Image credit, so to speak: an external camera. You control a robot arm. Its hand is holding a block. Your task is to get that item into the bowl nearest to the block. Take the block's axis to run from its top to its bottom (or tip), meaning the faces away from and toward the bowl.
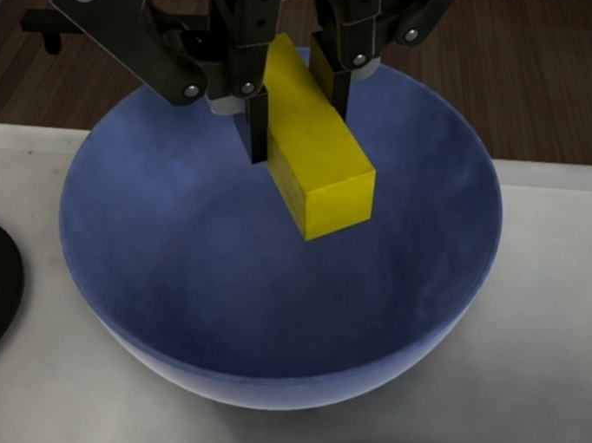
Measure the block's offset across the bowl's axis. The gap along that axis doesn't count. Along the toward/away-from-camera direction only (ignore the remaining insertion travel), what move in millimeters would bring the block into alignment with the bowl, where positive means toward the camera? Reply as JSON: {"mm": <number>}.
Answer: {"mm": 7}
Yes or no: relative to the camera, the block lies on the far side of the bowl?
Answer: Yes
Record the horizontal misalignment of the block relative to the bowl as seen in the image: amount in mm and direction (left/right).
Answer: 4 mm right
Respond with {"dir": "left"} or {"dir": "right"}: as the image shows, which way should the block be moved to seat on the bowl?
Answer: {"dir": "left"}
